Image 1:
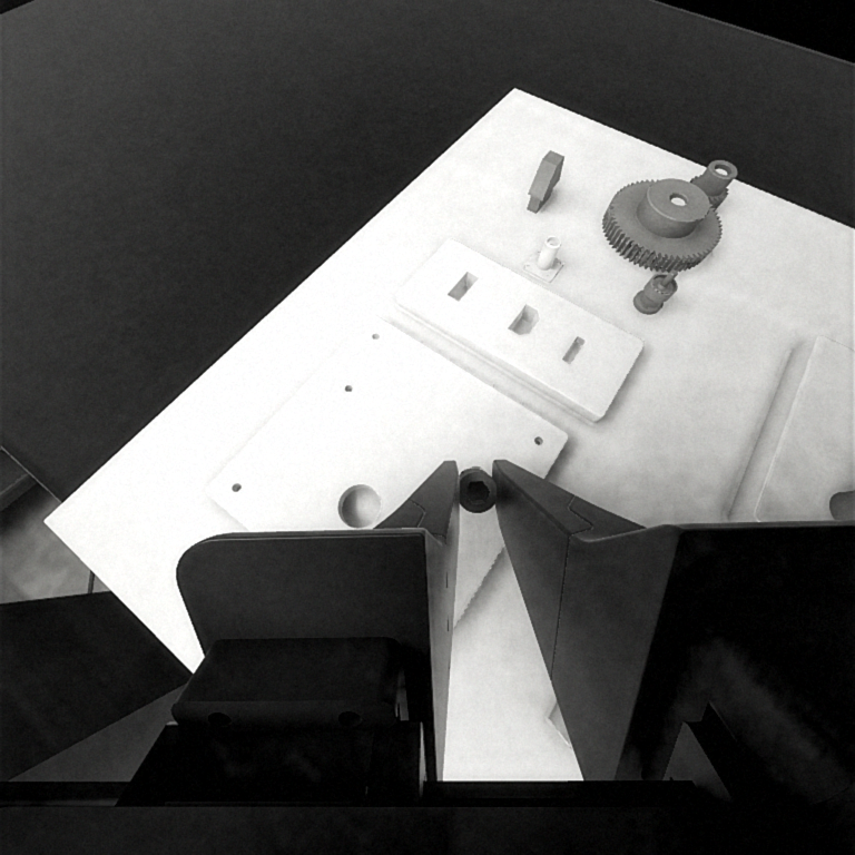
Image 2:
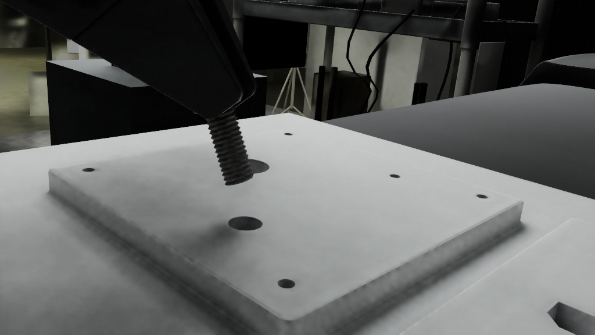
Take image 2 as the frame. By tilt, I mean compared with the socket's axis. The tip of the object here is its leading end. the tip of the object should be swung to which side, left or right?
left
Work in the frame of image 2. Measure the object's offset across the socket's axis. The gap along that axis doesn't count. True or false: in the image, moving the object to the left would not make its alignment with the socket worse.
False
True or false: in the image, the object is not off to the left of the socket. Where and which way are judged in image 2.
False
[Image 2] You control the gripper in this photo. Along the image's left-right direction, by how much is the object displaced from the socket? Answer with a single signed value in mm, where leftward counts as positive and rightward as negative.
+2.0 mm
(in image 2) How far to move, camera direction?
5.3 mm toward the camera.
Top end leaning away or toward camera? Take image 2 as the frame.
away
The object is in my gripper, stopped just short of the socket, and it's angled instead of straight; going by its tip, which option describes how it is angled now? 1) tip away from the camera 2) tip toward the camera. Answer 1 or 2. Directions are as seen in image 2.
2
